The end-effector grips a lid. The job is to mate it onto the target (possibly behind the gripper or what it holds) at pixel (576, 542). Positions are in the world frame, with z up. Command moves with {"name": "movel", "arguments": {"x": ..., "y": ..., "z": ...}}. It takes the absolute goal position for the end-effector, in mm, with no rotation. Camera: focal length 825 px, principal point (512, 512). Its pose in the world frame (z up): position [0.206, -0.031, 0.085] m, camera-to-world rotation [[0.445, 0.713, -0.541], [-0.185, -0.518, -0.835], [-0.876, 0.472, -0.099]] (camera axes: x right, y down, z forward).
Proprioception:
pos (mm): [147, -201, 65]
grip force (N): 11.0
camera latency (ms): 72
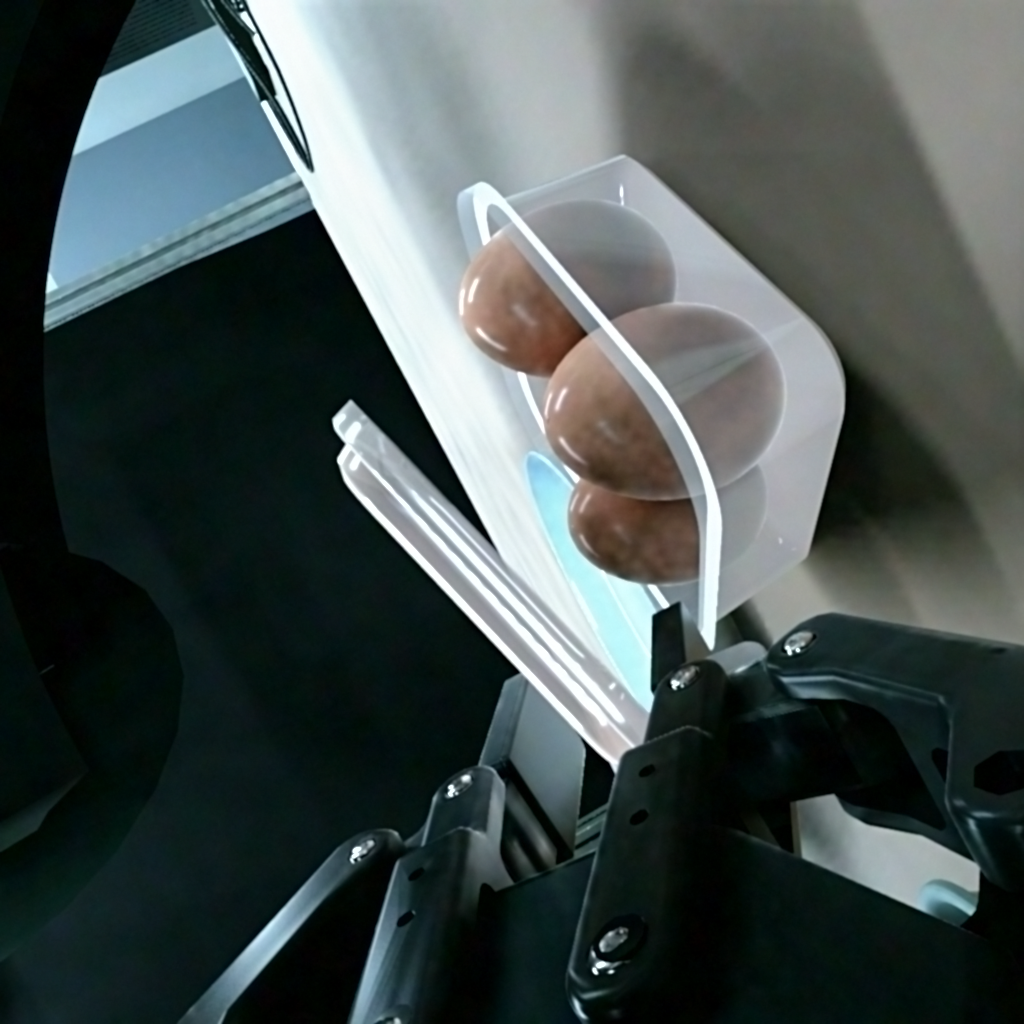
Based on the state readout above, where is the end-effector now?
[147, -201, 65]
